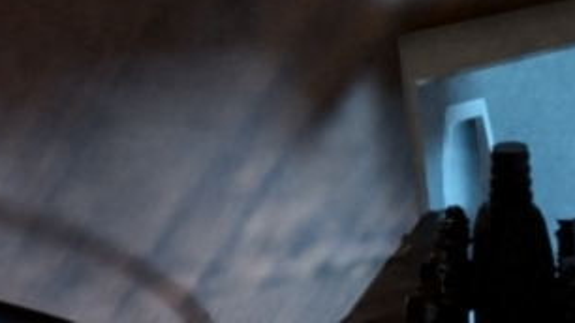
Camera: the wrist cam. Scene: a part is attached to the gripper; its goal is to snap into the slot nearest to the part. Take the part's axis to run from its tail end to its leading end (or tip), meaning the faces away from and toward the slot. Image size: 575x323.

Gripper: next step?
Tilt the part's tail end 5.8° left and 20.1° farther from the camera, pivoting on its leading end. Move the part 7.4 mm farther from the camera. Then slide it straight in.
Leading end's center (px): (495, 277)
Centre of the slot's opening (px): (473, 219)
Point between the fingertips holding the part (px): (512, 253)
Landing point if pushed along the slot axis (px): (460, 191)
